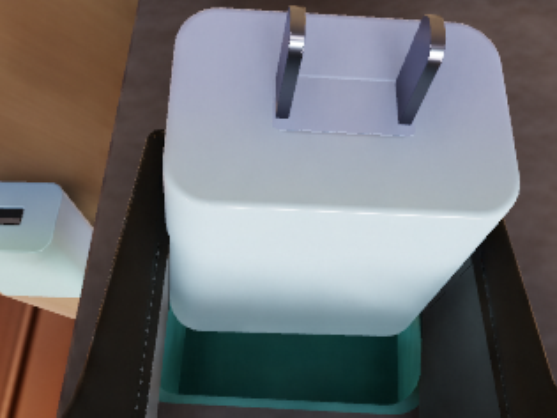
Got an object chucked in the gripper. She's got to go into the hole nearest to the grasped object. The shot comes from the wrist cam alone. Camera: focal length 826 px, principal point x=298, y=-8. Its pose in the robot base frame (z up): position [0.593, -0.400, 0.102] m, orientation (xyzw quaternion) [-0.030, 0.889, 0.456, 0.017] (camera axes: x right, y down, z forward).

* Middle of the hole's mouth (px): x=286, y=299
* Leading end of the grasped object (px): x=294, y=253
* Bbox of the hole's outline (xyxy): [140, 205, 422, 407]
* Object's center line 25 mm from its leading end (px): x=315, y=189
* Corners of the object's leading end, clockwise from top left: x=180, y=176, x=405, y=186, x=417, y=338, x=167, y=331
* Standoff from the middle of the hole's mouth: 10.1 mm
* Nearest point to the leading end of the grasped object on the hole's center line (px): x=285, y=279
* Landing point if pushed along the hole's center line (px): x=295, y=274
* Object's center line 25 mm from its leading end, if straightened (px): x=292, y=188
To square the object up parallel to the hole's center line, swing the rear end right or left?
Left
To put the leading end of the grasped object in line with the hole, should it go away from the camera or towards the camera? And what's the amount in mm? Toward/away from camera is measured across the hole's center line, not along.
3.7 mm towards
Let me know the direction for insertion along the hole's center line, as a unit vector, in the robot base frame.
[-0.04, 1.00, 0.00]
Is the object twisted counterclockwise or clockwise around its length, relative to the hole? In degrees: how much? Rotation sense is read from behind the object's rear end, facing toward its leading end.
3° counterclockwise
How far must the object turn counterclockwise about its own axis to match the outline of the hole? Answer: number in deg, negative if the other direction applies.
-3
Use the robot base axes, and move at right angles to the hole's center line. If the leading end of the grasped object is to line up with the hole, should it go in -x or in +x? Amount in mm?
1.1 mm +x
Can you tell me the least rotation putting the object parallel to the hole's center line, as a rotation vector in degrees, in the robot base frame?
[0, 0, 7]
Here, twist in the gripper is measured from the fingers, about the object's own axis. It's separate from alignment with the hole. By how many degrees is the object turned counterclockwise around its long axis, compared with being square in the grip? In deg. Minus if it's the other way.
-1
